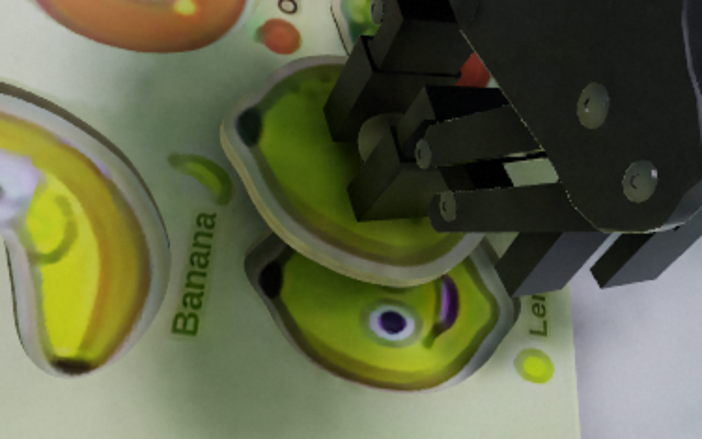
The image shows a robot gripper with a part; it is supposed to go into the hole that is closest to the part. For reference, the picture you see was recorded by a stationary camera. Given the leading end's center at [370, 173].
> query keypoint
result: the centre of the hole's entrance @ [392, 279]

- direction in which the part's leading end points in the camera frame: [-0.47, 0.30, 0.83]

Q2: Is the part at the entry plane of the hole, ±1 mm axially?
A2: no
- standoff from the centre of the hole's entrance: 11.2 mm
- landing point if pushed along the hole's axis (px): [358, 203]

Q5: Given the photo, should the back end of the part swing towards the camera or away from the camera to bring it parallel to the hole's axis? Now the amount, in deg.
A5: 1° away

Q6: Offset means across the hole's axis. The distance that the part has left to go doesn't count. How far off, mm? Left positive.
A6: 13.2 mm

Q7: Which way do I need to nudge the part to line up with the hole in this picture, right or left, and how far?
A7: Right, 13.2 mm

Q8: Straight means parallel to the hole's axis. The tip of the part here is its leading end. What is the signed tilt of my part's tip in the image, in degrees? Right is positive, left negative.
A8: -8°

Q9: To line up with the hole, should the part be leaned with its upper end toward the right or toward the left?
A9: Its upper end should be leaned toward the left.

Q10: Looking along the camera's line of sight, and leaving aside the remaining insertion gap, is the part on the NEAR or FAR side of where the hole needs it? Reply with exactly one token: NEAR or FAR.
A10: FAR

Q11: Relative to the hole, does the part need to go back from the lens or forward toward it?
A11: Forward toward the lens, 13.6 mm.
